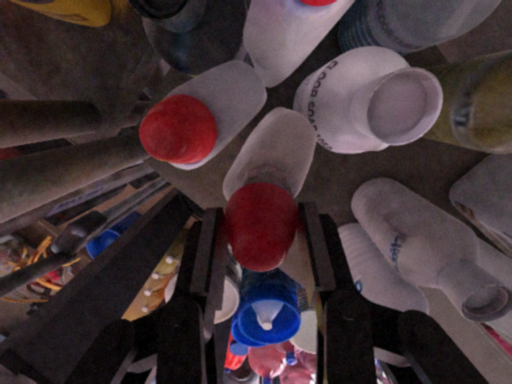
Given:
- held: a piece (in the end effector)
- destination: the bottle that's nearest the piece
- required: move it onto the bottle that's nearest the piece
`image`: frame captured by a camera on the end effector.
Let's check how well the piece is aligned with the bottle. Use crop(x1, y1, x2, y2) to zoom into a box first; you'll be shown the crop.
crop(180, 130, 330, 280)
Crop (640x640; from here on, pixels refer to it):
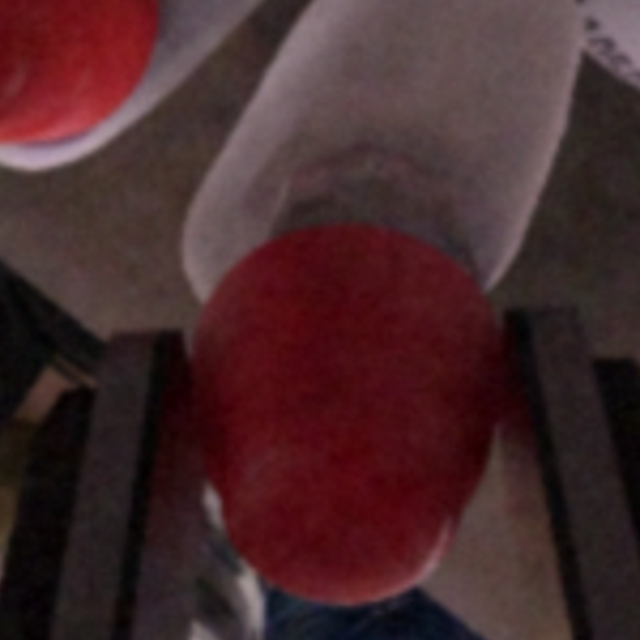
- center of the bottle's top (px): (366, 276)
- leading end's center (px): (347, 367)
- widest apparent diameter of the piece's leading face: 311 px
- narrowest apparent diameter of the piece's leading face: 276 px
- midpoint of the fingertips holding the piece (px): (346, 413)
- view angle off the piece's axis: 28°
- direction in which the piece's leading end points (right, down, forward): [0.05, -0.37, 0.93]
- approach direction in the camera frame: [0.05, -0.37, 0.93]
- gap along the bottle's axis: 15 mm
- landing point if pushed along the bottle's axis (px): (351, 313)
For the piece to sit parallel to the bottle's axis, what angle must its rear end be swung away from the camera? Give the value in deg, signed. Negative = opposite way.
0
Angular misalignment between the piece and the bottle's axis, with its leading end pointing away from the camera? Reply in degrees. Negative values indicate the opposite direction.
0
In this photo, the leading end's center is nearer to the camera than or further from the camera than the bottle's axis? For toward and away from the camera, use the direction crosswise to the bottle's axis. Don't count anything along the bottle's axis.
further
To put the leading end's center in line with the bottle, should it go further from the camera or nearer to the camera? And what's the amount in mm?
5 mm nearer
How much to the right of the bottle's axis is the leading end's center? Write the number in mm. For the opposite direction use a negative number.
-2
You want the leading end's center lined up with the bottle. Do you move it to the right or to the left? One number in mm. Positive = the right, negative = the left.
2
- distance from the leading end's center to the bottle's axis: 5 mm
